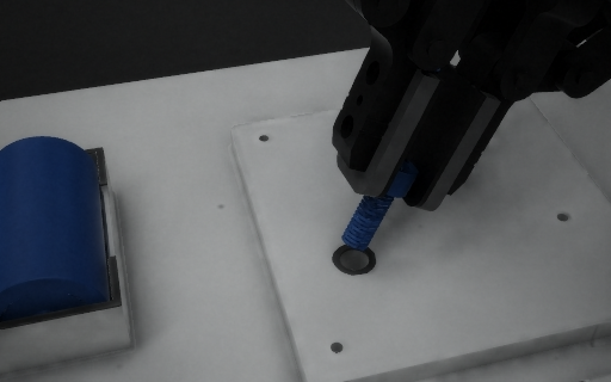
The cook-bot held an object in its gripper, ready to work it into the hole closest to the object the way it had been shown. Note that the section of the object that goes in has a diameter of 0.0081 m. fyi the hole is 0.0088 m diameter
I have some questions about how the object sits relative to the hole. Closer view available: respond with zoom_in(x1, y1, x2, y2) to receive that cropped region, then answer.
zoom_in(300, 170, 420, 290)
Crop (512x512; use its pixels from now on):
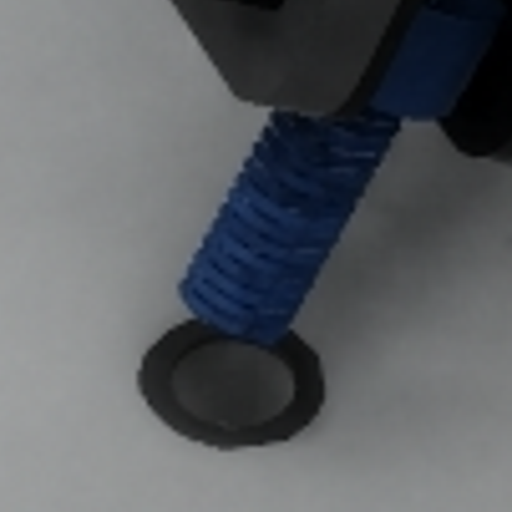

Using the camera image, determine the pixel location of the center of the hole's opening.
(232, 379)

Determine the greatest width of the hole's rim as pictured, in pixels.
126 px

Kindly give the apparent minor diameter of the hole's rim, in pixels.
94 px

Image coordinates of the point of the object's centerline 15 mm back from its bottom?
(325, 135)

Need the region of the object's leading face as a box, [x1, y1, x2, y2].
[175, 278, 283, 350]

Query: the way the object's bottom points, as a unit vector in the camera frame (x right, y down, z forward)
[-0.40, 0.82, 0.40]

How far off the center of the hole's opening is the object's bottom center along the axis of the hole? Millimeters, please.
6 mm

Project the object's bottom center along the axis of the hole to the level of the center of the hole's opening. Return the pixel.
(225, 375)

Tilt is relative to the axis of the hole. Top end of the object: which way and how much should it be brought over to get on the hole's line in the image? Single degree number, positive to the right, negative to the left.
-22°

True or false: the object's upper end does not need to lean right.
true

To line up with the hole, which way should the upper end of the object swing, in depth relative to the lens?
Toward the lens

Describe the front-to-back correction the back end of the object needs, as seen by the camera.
Leaning toward the camera

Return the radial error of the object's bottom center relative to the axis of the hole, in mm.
1 mm
